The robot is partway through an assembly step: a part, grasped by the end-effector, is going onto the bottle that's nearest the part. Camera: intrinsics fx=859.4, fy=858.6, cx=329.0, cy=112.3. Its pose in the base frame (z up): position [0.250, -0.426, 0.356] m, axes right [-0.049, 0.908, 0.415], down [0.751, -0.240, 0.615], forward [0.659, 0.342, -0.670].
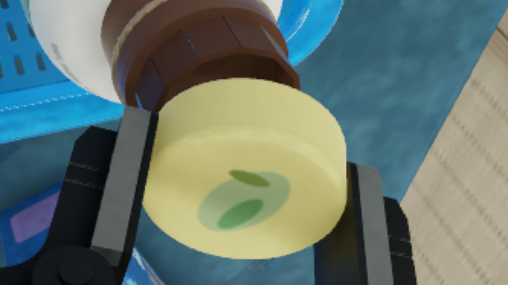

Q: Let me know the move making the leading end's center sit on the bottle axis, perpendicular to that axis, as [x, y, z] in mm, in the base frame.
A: [0.0, -0.5, 0.0]
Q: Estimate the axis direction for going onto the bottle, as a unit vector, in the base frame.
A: [0.00, 0.00, -1.00]
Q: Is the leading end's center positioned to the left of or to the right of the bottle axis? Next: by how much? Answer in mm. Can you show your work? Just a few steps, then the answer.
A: Leading end at (248, 145), bottle at (228, 113)
Gap along the axis ≈ 10.9 mm
Pushed straight on, it lands at (230, 113)
Its miss has a component of 2.0 px right
Scale that way ≈ 4.69 px/mm
Offset = 2.0 / 4.69 = 0.4 mm
Answer: Right, 0.4 mm
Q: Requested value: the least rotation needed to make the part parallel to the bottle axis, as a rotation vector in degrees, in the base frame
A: [-24, -4, 0]
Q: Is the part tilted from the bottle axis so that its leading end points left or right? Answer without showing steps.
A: Right
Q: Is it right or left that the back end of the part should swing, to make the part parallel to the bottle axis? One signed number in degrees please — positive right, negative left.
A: 24
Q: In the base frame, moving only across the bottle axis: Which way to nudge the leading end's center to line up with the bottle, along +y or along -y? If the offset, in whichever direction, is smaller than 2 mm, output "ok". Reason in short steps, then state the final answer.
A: Move right ≈ -0.4 mm, along [-0.33, 0.94, 0.00]
Move to the far side ≈ -0.2 mm, along [0.94, 0.33, 0.00]
y: -0.4 × 0.94 + -0.2 × 0.33 = -0.4 mm
Answer: ok
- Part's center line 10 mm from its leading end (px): (244, 183)
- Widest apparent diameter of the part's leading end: 196 px
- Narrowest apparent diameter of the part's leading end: 131 px
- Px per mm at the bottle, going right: 4.7
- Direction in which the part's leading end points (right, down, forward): [0.00, -0.71, 0.70]
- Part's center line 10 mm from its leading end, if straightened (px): (266, 178)
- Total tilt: 25 degrees
